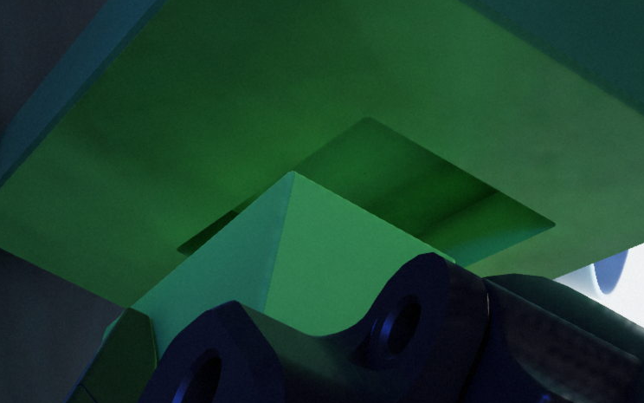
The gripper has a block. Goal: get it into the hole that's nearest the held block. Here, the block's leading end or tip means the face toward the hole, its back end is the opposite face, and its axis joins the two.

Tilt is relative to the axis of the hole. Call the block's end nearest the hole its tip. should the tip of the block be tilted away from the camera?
no
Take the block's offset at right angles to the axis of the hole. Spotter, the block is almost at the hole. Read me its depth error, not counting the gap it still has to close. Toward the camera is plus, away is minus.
+3.9 mm
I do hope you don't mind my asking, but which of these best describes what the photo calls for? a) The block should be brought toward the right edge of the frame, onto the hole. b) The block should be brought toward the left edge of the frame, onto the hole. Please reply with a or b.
a
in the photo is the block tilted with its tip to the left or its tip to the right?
left
